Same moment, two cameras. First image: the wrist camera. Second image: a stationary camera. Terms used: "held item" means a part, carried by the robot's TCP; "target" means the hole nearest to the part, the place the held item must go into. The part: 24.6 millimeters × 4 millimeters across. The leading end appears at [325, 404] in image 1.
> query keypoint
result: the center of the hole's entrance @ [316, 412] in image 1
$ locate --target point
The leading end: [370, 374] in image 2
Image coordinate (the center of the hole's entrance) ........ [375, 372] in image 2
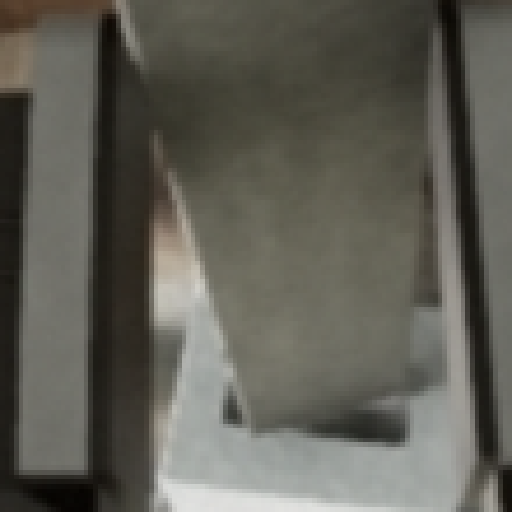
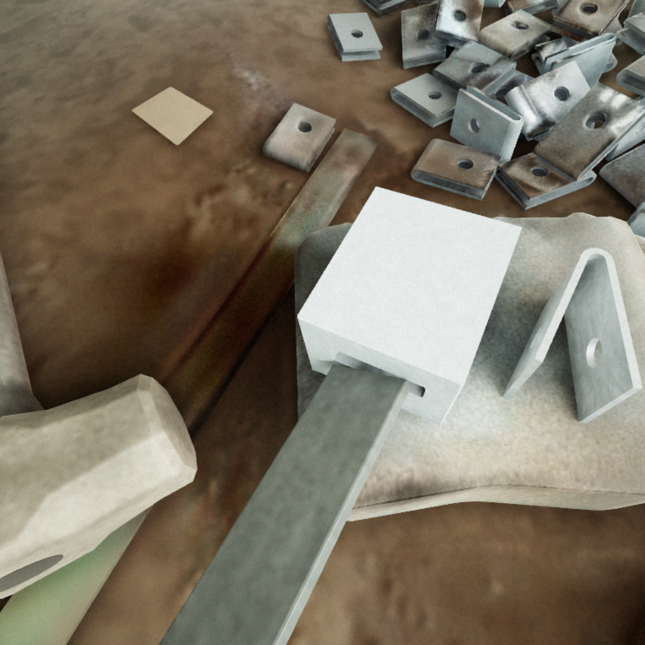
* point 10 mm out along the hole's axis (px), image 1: [313, 388]
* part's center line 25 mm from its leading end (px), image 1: [321, 360]
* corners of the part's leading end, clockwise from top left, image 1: [244, 414], [399, 369], [407, 394], [251, 439]
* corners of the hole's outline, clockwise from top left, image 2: [329, 347], [426, 388], [422, 398], [331, 359]
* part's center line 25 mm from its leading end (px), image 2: [327, 452]
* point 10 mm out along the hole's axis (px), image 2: [360, 403]
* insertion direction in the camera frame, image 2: [0.45, -0.79, 0.41]
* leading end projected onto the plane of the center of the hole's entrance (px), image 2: [371, 372]
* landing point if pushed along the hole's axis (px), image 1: [326, 406]

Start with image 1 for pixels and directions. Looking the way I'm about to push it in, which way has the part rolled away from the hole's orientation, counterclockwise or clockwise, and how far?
Counterclockwise, 24°.

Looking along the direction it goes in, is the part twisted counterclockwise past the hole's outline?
Yes.

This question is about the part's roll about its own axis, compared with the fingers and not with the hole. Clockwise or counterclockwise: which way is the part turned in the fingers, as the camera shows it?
counterclockwise

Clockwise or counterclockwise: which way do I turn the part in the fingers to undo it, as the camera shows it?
clockwise

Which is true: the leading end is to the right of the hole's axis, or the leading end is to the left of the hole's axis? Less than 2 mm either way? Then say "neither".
neither

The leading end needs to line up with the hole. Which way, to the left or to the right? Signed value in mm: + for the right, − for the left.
-2

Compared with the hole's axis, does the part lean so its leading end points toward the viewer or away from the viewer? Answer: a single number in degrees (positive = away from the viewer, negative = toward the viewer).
7

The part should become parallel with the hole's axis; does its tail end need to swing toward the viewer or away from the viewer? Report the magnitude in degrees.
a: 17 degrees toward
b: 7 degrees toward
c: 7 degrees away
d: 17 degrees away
c

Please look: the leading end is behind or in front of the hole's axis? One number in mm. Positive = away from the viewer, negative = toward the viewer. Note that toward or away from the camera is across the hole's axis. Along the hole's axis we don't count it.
1

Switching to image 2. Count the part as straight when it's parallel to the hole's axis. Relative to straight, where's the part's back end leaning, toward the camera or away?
It's leaning toward the camera.

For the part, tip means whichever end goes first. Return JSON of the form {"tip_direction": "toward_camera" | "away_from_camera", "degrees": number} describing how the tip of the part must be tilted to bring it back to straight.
{"tip_direction": "toward_camera", "degrees": 6}

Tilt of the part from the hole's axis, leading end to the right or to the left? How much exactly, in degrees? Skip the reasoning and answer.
right, 3 degrees

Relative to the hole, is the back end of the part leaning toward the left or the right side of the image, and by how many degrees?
Toward the left side, 3 degrees
